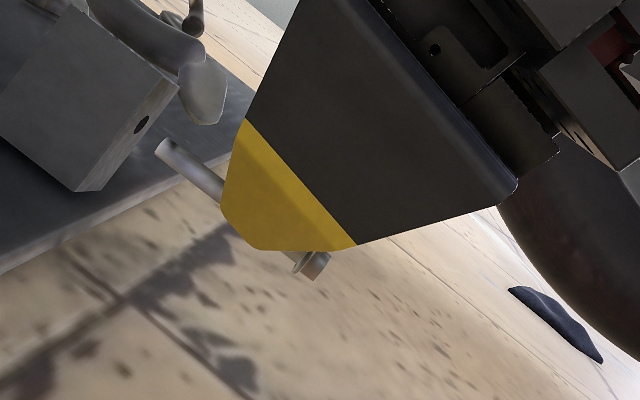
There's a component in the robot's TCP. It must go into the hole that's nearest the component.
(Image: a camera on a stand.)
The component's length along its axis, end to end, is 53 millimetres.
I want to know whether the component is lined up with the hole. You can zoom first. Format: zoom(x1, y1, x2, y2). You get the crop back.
zoom(100, 50, 270, 220)
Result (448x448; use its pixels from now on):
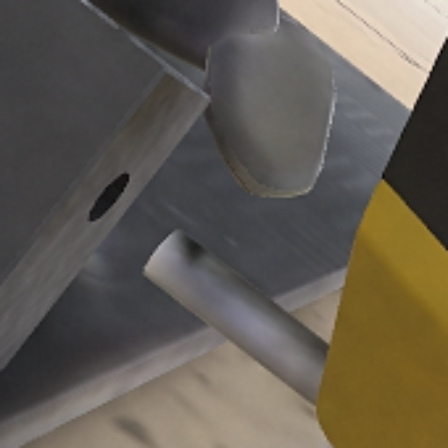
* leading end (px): [162, 251]
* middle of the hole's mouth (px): [109, 197]
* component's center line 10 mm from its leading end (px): [242, 314]
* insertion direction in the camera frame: [-0.79, -0.62, -0.02]
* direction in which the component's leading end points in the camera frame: [-0.79, -0.61, -0.04]
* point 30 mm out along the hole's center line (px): [338, 377]
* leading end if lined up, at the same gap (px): [181, 253]
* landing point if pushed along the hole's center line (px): [87, 192]
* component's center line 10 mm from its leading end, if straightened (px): [242, 314]

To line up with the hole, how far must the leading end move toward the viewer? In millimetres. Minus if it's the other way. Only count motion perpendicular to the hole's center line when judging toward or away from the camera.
-8
